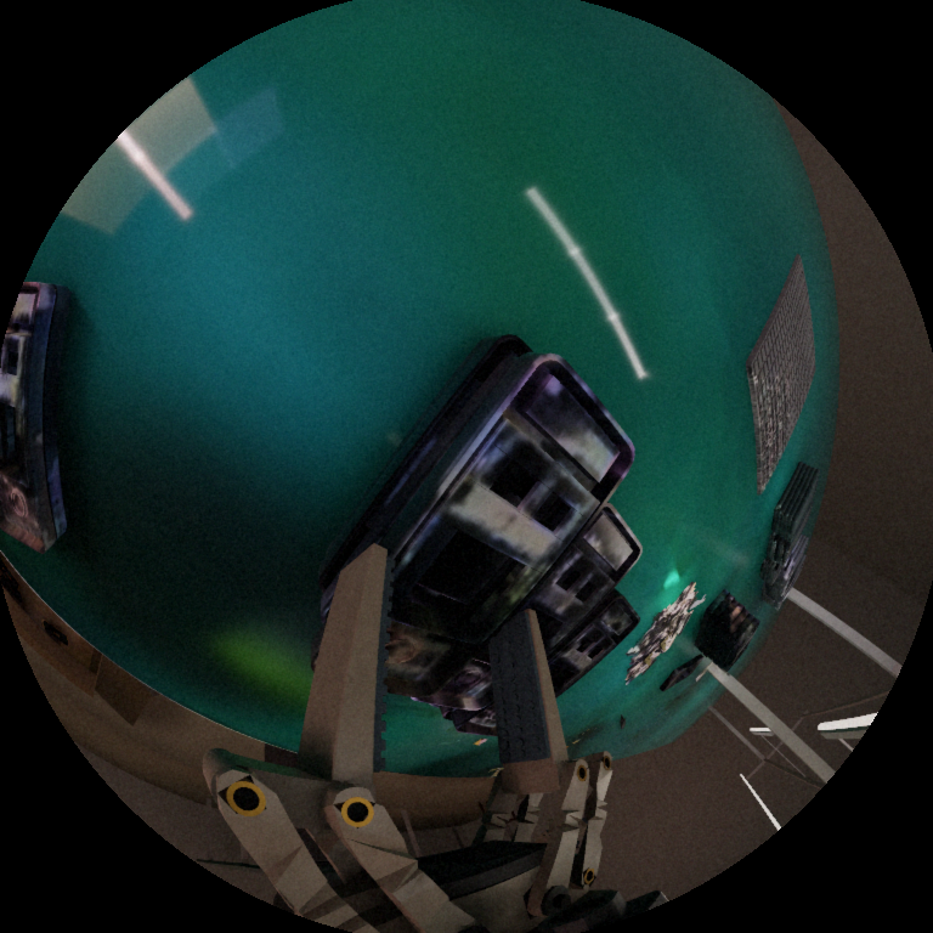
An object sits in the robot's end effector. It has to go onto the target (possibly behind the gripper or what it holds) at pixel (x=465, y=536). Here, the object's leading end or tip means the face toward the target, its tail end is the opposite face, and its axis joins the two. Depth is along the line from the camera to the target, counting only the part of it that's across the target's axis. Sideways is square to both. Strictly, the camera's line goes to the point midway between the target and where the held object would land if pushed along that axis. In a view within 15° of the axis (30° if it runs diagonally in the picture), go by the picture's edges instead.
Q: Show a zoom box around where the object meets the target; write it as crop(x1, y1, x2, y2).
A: crop(150, 200, 690, 740)
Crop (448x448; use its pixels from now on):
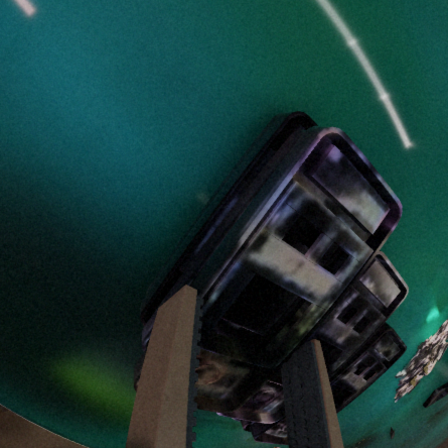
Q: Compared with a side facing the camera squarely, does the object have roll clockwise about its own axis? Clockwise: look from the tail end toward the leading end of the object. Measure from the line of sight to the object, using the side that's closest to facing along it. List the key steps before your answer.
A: Across its leading end, its midline runs from (181, 387) to (356, 165)
Square to the camera, that would run from (134, 363) to (380, 213)
So it's rolled about 26° anticlockwise
Final answer: no
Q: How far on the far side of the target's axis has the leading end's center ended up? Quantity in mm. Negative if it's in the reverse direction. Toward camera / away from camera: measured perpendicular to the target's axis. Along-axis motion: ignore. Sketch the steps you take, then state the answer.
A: Leading end at (260, 293), target at (261, 279)
Gap along the axis ≈ 12.3 mm
Pushed straight on, it lands at (251, 278)
Its miss has a component of 6.5 px nearer to the camera
Scale that way ≈ 1.78 px/mm
Offset = 6.5 / 1.78 = 3.7 mm
Final answer: -3.7
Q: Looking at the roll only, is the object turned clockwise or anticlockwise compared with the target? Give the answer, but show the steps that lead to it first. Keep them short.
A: Across its leading end, its midline runs from (181, 387) to (356, 165)
Matched to the target, that would run from (178, 386) to (359, 168)
So it's rolled about 2° anticlockwise
Final answer: anticlockwise
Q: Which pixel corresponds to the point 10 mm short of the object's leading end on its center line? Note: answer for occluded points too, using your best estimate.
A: (269, 307)
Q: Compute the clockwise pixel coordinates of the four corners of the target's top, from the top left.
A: (312, 122), (379, 201), (226, 381), (135, 351)
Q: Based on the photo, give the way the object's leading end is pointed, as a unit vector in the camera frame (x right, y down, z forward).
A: [-0.34, -0.33, 0.88]
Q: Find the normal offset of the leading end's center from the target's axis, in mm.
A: 5.2 mm
